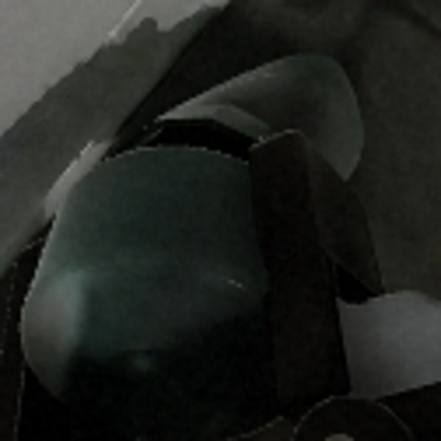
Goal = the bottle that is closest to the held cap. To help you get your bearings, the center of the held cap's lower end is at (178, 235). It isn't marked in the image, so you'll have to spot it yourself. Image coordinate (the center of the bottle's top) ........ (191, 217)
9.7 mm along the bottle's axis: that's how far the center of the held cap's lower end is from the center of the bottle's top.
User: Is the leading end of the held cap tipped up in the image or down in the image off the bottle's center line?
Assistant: up
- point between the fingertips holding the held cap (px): (184, 216)
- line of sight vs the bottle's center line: 19°
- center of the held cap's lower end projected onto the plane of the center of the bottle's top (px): (190, 218)
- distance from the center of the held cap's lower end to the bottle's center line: 0.3 mm
